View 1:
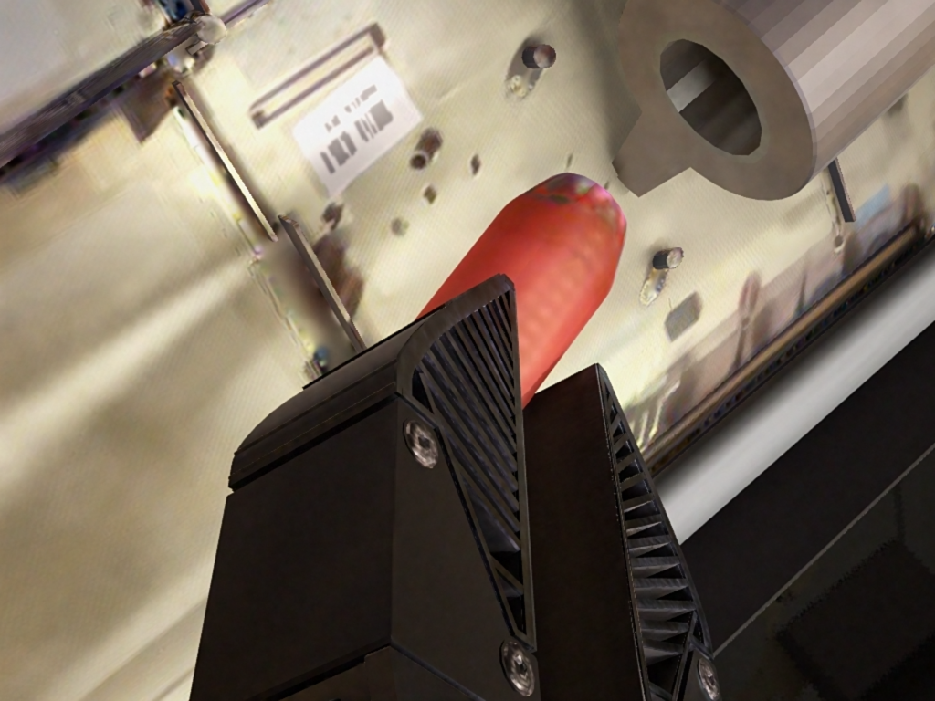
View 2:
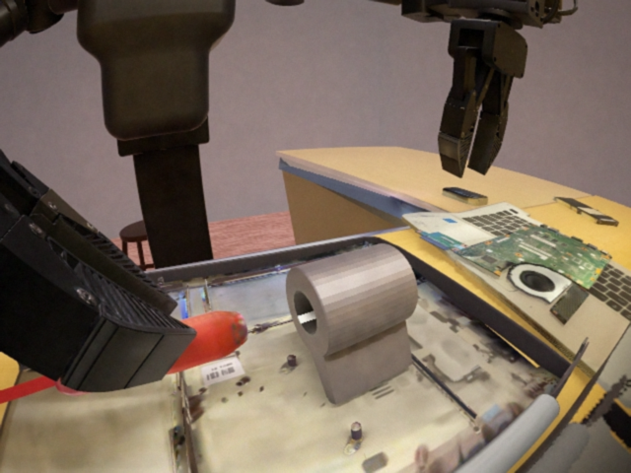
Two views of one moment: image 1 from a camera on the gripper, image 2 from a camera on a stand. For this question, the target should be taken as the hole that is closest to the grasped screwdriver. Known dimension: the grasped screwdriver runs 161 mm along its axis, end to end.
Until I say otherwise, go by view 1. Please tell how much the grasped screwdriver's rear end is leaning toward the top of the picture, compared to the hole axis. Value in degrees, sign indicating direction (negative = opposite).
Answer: -11
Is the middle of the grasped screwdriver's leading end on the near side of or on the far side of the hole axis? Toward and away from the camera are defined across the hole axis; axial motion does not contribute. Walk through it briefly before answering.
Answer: View 1: leading end at (596, 196), hole at (709, 99)
View 2: leading end at (243, 324), hole at (304, 313)
Let g be the gap along the axis, d the offset away from view 1's camera, and s the offset downward in view 1
s ≈ -0.2 mm
In view 1 it looks 24.3 mm out along the axis: 0.85 g + 0.52 d = 24.3
In view 2 it looks -3.6 mm across the axis (down is positive): 0.98 d + 0.2 s = -3.6
Solving: g = 30.8 mm, d = -3.6 mm
=> Near side
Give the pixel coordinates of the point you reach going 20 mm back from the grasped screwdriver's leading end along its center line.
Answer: (528, 284)
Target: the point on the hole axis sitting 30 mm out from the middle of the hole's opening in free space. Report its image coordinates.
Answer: (593, 200)
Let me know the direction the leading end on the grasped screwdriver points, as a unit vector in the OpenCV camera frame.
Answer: [0.60, -0.78, 0.17]
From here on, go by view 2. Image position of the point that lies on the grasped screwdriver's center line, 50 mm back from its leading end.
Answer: (139, 358)
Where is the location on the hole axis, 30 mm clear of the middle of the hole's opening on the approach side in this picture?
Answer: (246, 331)
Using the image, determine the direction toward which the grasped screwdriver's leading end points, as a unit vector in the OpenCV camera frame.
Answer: [0.78, -0.19, 0.60]
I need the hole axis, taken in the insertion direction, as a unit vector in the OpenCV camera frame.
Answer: [0.88, -0.20, 0.44]
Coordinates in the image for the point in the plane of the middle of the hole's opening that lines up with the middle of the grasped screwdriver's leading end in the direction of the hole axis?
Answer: (302, 306)
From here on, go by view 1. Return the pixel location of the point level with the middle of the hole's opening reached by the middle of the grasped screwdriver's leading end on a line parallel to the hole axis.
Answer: (716, 91)
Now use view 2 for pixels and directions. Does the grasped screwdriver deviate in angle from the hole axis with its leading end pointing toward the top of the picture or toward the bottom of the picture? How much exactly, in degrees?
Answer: Up, 4°
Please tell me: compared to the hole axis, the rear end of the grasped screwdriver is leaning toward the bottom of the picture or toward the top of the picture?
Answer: Down
